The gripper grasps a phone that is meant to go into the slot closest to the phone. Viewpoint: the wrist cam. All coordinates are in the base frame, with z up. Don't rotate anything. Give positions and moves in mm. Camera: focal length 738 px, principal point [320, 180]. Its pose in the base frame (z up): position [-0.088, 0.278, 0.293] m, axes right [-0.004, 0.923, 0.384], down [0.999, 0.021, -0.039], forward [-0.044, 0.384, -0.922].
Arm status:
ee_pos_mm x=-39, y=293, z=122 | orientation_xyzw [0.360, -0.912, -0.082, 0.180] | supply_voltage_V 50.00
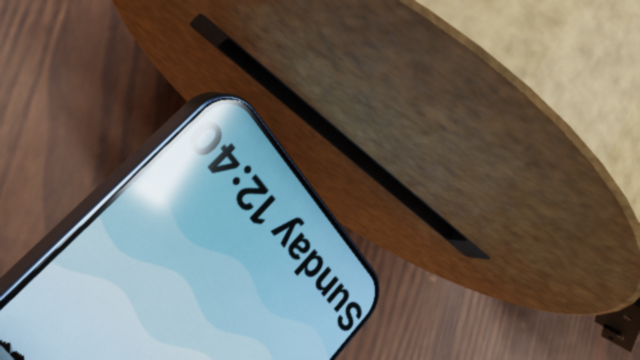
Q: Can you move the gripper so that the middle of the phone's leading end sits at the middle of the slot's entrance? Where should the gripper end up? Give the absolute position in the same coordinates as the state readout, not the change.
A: x=-50, y=299, z=130

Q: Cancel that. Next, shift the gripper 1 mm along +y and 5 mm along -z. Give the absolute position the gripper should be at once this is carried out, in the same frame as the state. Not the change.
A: x=-39, y=294, z=117
